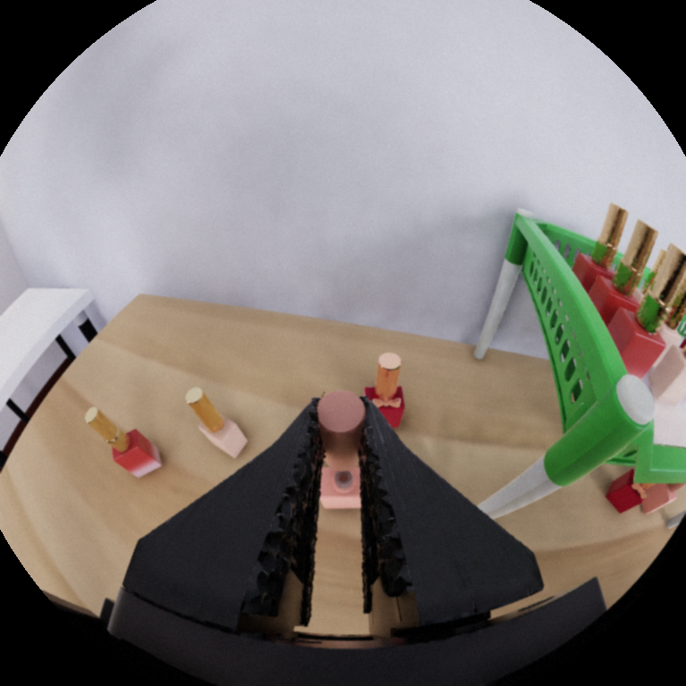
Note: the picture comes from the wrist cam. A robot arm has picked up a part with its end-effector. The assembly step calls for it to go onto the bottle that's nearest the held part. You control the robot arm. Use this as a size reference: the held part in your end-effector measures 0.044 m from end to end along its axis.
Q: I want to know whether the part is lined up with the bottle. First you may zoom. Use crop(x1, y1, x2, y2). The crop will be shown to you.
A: crop(280, 380, 420, 520)
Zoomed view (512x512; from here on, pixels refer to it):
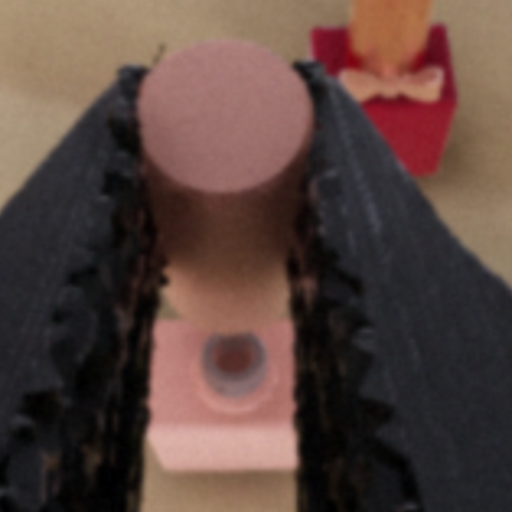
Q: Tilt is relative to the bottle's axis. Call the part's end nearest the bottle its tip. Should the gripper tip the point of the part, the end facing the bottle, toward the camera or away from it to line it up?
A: Toward the camera
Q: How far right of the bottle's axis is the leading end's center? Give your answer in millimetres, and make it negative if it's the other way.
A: 1
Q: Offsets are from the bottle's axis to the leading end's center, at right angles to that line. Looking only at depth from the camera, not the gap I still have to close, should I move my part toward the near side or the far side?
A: Toward the far side.
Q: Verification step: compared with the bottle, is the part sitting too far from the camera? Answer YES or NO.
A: NO
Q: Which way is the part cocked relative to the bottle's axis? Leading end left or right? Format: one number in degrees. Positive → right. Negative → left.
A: -0.4
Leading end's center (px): (230, 267)
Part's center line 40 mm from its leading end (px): (223, 133)
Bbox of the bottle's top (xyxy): [202, 326, 264, 383]
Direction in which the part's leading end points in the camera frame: [0.01, 0.65, 0.76]
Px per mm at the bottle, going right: 6.1
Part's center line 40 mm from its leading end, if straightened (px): (216, 93)
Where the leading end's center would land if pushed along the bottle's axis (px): (239, 372)
